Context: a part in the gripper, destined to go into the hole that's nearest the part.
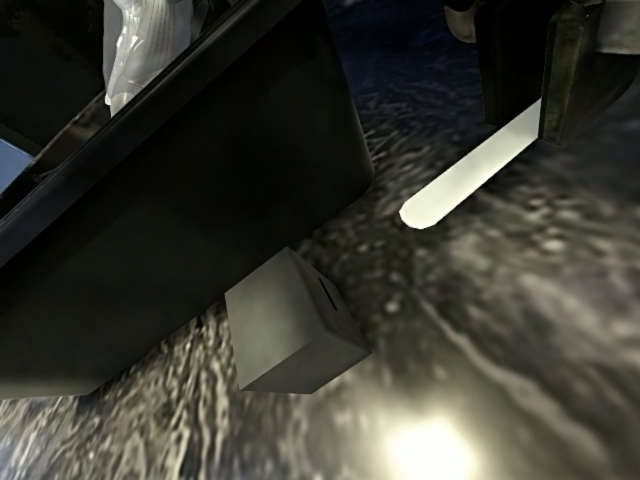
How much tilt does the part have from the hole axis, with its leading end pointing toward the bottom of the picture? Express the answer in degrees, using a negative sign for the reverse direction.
4

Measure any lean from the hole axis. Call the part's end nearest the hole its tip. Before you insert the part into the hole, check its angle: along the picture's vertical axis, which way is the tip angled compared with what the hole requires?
Down

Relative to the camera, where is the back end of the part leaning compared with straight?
Away from the camera

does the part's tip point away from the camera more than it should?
no

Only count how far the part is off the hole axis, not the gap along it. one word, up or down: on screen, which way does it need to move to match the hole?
down

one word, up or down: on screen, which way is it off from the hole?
up
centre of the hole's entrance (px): [327, 293]
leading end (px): [406, 223]
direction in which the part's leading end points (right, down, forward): [-0.76, 0.65, 0.03]
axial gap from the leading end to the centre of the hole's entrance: 33 mm
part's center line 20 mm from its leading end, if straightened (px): [461, 183]
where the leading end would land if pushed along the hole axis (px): [321, 284]
